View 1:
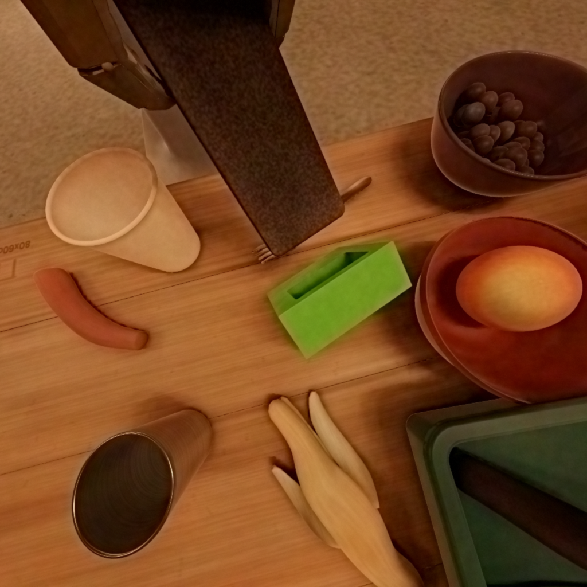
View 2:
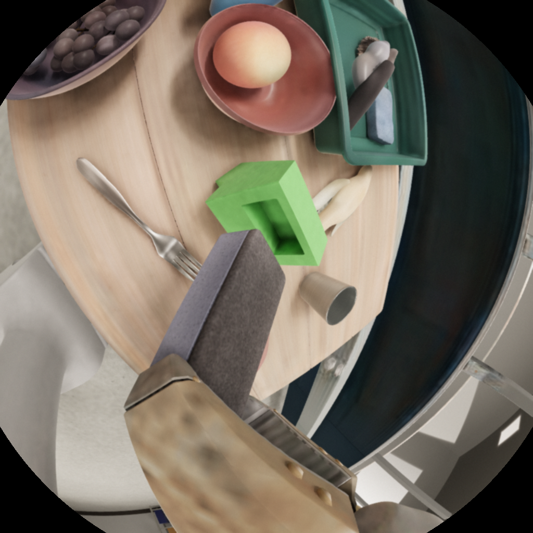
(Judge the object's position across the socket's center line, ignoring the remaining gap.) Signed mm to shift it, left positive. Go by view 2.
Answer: -2 mm
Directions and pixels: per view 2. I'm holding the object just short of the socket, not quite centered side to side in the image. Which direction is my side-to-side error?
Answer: Leftward.
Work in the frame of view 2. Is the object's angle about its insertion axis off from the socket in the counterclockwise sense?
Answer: No.
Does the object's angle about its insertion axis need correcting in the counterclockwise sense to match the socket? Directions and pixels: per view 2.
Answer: Yes.
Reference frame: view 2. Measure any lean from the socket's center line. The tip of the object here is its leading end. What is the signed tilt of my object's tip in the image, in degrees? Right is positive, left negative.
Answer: -6°
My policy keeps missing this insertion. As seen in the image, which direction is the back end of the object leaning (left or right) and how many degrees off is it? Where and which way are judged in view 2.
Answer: Right, 6 degrees
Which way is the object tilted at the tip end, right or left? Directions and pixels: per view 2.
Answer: Left
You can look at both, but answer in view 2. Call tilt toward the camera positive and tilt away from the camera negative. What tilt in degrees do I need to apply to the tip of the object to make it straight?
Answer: +5°
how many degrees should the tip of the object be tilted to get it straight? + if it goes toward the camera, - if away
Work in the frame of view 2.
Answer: +5°
